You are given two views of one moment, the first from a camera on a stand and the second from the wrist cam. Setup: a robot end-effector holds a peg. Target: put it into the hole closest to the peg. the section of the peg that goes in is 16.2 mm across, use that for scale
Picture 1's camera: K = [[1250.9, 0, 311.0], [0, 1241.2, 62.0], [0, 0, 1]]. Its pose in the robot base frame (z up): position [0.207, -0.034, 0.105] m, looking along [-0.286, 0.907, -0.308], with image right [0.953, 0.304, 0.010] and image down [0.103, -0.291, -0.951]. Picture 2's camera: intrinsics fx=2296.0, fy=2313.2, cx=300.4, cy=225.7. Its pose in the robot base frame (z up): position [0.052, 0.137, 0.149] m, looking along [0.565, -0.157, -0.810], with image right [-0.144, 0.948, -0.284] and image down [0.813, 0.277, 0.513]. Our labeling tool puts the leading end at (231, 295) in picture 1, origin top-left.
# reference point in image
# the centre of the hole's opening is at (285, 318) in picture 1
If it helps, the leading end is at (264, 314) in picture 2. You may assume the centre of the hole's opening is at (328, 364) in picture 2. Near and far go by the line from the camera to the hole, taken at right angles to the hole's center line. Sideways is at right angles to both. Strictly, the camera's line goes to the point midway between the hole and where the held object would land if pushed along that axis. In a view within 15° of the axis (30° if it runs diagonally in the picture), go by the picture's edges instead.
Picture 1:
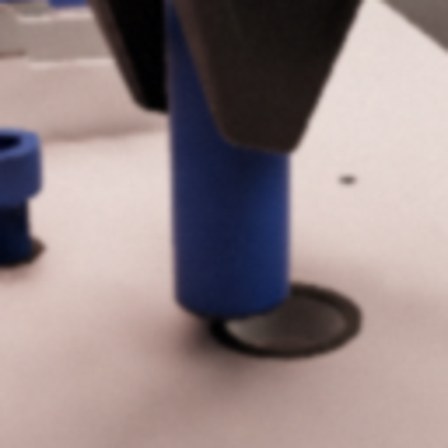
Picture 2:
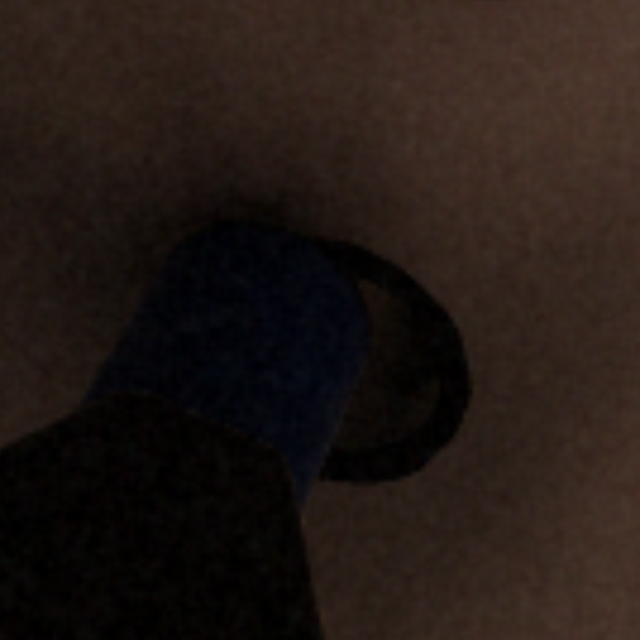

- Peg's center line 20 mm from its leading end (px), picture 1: (229, 162)
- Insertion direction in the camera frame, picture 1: [-0.01, 0.95, 0.31]
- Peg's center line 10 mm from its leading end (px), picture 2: (222, 394)
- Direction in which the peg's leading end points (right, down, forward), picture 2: [0.27, -0.51, 0.82]
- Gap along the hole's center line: 4.9 mm
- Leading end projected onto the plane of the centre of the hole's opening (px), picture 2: (283, 278)
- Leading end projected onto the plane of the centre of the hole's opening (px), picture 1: (232, 325)

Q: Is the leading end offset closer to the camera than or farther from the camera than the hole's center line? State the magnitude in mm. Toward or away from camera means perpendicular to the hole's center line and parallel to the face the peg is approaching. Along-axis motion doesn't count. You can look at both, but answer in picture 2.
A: Closer, 5.2 mm

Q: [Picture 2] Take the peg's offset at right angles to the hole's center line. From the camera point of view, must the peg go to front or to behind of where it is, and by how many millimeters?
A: To behind, 5.2 mm

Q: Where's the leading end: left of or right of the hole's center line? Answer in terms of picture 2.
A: Left

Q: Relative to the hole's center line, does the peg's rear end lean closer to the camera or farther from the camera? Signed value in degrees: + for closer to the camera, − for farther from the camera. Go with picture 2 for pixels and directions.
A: 1

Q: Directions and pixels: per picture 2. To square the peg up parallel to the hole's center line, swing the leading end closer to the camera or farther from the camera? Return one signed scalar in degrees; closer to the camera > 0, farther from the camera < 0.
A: 1
